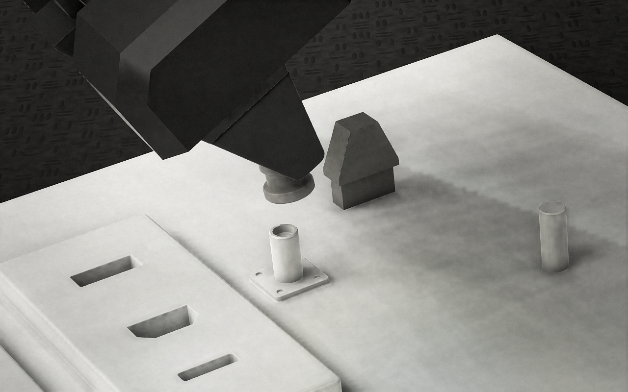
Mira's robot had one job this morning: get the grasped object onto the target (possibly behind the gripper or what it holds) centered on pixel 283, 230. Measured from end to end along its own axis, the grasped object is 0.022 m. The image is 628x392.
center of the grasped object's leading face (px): [290, 191]
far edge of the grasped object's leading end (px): [288, 180]
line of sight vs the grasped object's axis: 64°
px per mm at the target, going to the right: 3.5
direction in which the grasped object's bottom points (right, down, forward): [0.23, 0.87, 0.44]
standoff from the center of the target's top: 11.4 mm
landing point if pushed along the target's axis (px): [294, 227]
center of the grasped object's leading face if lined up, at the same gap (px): [279, 195]
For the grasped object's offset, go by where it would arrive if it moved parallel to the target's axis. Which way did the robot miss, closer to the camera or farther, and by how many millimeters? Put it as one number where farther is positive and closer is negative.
+1.1 mm
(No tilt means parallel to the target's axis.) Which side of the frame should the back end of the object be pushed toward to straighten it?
Right
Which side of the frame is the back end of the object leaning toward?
Left
